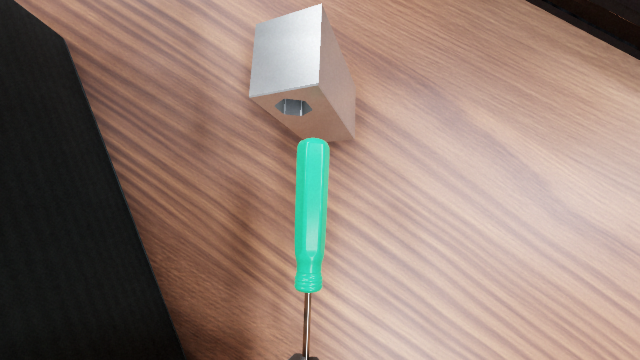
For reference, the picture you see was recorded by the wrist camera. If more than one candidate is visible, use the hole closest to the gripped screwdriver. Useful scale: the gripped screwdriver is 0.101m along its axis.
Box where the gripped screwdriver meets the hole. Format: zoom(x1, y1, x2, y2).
zoom(230, 50, 420, 240)
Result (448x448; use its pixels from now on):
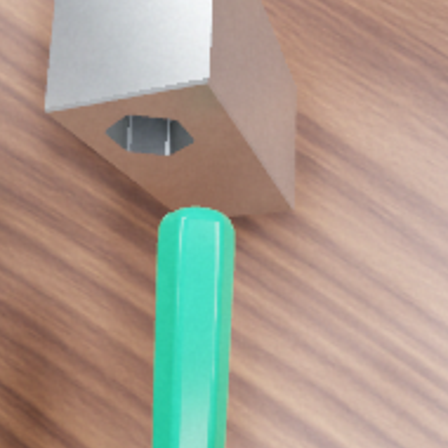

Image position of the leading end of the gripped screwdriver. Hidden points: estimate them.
(197, 211)

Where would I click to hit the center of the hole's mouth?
(150, 136)

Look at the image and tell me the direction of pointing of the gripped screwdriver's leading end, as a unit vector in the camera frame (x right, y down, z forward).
[0.03, -0.99, 0.13]

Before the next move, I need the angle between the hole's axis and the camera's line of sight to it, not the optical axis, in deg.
63.6

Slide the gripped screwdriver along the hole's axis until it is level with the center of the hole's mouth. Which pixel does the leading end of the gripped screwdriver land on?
(201, 132)

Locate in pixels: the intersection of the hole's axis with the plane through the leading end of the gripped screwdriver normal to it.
(145, 213)

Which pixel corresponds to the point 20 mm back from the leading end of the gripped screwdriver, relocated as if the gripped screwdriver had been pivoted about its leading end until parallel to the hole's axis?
(192, 341)

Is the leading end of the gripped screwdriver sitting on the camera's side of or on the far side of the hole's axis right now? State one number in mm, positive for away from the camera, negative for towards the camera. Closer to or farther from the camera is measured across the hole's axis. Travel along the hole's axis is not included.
-2.7

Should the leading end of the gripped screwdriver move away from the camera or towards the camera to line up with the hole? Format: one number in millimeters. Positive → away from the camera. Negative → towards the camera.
+2.7
